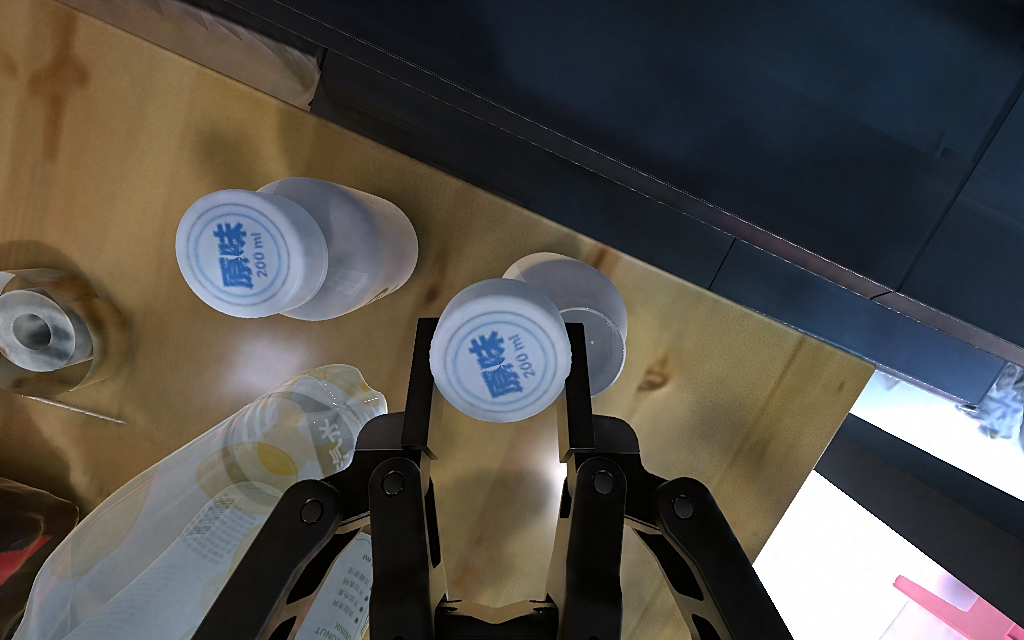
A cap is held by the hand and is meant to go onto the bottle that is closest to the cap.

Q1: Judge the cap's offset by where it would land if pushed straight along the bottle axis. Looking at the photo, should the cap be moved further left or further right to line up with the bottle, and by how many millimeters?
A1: Further right, 21.4 mm

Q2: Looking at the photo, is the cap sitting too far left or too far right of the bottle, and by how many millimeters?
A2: Too far left, 21.4 mm

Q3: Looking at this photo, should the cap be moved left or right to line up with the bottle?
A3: It should be moved right.

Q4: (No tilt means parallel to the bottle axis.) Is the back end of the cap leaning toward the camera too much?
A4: No

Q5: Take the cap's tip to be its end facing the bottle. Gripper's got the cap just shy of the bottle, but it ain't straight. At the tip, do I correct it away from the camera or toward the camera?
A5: Away

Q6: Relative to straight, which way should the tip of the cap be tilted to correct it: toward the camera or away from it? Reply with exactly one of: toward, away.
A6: away

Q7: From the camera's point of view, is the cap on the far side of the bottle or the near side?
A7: The near side

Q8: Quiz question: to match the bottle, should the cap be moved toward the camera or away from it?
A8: Away from it

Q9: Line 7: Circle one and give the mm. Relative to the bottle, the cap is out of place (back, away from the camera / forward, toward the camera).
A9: Forward, toward the camera, 13.6 mm

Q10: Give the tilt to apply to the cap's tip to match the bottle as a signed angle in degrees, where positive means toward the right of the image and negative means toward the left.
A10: -2.9°

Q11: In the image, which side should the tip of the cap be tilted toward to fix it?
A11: Left
